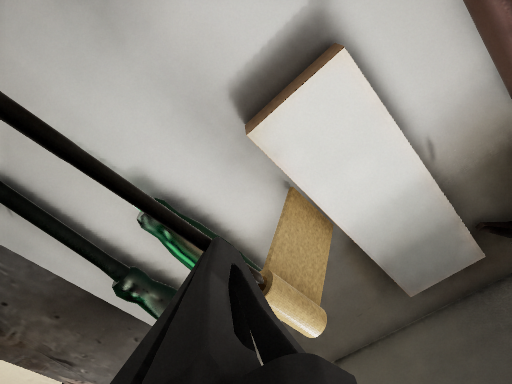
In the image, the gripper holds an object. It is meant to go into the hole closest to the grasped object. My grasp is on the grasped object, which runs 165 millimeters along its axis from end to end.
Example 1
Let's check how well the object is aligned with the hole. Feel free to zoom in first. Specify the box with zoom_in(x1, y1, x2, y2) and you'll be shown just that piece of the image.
zoom_in(210, 240, 310, 340)
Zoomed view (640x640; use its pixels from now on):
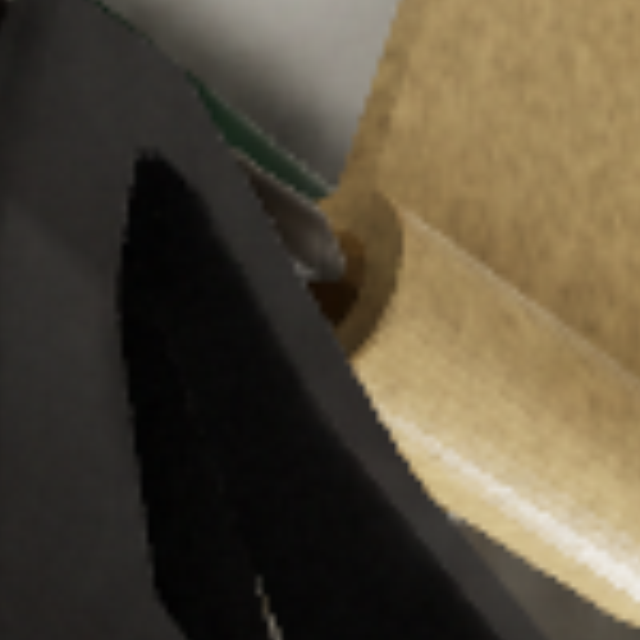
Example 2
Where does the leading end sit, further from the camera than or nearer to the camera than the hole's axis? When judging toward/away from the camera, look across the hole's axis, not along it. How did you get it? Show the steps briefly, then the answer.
Leading end at (335, 270), hole at (320, 287)
Gap along the axis ≈ 1.4 mm
Pushed straight in, it lands at (348, 278)
Its miss has a component of 18.3 px nearer to the camera
Scale that way ≈ 7.59 px/mm
Offset = 18.3 / 7.59 = 2.4 mm
=> Nearer
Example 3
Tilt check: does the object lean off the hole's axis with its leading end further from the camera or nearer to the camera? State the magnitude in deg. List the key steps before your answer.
If it were straight, the object would be seen about 54° from end-on
It's seen about 48° from end-on
Its tail end leans 54 - 48 = 6° nearer to the camera, so its leading end points further from the camera
=> Further, 6°
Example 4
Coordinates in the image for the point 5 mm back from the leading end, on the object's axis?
(294, 242)
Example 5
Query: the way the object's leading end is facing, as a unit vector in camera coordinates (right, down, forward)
[0.64, 0.58, 0.51]
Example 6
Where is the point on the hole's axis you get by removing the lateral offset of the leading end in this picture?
(308, 279)
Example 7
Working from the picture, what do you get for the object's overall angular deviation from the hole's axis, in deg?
6°
